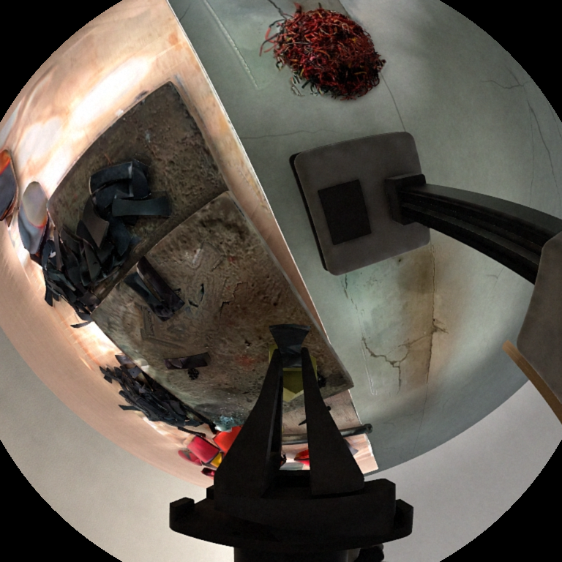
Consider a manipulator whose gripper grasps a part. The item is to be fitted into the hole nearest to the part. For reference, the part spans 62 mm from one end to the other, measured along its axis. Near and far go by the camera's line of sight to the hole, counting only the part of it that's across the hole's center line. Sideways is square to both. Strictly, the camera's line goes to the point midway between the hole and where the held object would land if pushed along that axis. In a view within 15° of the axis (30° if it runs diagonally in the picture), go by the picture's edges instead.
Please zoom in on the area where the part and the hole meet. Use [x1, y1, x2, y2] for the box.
[270, 310, 370, 410]
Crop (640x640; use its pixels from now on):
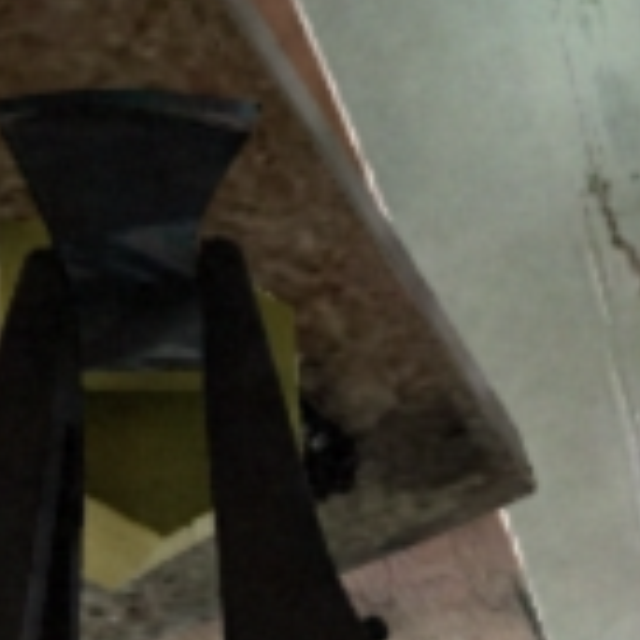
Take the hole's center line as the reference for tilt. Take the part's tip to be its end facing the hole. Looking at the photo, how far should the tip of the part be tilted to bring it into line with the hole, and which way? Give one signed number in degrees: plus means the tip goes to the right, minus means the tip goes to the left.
-11°
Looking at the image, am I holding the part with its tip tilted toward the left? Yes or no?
No
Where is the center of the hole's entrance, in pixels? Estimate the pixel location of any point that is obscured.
(160, 380)
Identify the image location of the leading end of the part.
(169, 366)
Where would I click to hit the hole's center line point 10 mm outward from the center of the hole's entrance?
(175, 355)
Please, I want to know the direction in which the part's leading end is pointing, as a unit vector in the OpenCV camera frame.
[0.11, 0.64, 0.76]
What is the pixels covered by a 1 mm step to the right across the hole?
9.0
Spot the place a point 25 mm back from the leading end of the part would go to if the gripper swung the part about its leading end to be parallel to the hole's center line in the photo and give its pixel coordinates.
(213, 290)
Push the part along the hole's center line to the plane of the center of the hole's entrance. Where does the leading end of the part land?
(160, 379)
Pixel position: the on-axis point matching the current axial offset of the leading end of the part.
(169, 366)
